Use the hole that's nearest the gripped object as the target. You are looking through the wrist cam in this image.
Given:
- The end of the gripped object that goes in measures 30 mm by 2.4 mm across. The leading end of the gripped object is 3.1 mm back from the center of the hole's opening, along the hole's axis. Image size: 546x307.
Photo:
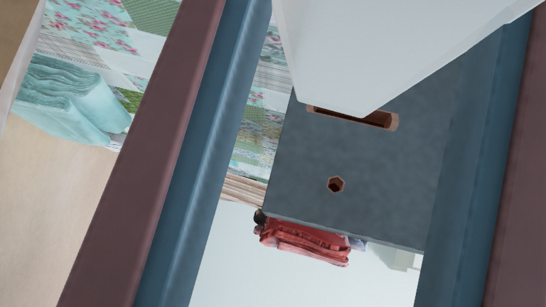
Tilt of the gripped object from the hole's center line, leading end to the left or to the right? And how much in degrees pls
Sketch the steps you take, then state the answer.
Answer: Leading end at (330, 107)
50 mm back along its center line: (335, 95)
If it were straight, that would be at (338, 71)
The difference has a component of 3.1 px to the left
At about 2.89 px/mm, that's 3.1 / 2.89 = 1.1 mm
Its back end leans asin(1.1 / 50) = 1° that way, so its leading end points to the right
So: 1 degree right
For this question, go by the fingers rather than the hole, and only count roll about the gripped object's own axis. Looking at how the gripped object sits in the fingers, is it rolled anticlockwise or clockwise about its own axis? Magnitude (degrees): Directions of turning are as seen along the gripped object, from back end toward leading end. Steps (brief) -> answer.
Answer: Across its leading end, its midline runs from (298, 99) to (362, 116)
Square in the fingers, that would run from (298, 99) to (362, 115)
So it's rolled about 1° clockwise
So: 1 degree clockwise
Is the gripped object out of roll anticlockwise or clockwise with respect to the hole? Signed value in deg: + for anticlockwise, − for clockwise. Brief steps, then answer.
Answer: Across its leading end, its midline runs from (298, 99) to (362, 116)
Matched to the hole, that would run from (298, 99) to (362, 115)
So it's rolled about 2° clockwise
So: -2
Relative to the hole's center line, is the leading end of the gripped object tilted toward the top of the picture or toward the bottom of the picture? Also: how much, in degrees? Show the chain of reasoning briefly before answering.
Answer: Leading end at (330, 107)
50 mm back along its center line: (335, 95)
If it were straight, that would be at (338, 71)
The difference has a component of 23.0 px toward the bottom of the picture
At about 2.78 px/mm, that's 23.0 / 2.78 = 8.3 mm
Its back end leans asin(8.3 / 50) = 10° that way, so its leading end points toward the top of the picture
So: 10 degrees up
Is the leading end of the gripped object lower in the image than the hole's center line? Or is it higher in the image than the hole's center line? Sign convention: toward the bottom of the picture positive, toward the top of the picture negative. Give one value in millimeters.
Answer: -1.6
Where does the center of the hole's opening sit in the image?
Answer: (352, 112)
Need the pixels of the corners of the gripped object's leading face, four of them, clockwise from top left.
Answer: (299, 96), (363, 113), (362, 118), (298, 101)
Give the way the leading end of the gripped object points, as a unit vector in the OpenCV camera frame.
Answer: [0.06, 0.00, 1.00]
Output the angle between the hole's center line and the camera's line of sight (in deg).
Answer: 15
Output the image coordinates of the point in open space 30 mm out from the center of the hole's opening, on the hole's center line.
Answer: (359, 94)
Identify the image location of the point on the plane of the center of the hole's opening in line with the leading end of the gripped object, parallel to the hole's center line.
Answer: (330, 109)
